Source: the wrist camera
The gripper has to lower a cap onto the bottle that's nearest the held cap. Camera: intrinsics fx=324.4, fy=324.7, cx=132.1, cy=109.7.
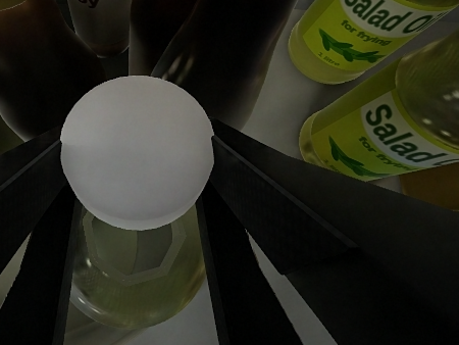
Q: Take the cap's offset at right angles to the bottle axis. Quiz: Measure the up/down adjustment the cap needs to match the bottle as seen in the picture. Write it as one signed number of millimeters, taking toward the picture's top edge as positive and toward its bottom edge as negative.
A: -14.3 mm

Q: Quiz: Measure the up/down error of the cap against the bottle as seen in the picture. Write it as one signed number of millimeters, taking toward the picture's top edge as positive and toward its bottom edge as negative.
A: +14.3 mm

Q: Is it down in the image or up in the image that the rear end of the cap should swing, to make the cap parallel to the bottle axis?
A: Down

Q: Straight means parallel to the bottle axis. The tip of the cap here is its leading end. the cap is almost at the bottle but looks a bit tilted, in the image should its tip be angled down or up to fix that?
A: its tip should be angled up.

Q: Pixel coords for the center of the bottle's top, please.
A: (133,227)

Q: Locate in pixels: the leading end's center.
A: (137,159)

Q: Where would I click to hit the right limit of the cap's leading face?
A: (206,158)

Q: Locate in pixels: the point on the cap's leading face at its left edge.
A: (68,159)

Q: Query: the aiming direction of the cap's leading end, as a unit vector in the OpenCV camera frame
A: [0.02, 0.52, 0.85]

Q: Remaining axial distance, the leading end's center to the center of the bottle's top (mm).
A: Can't tell exactly when looking along the axis: about 10 to 21 mm. A side view would settle it.

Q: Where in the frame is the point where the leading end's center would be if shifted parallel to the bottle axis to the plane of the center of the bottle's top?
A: (135,170)
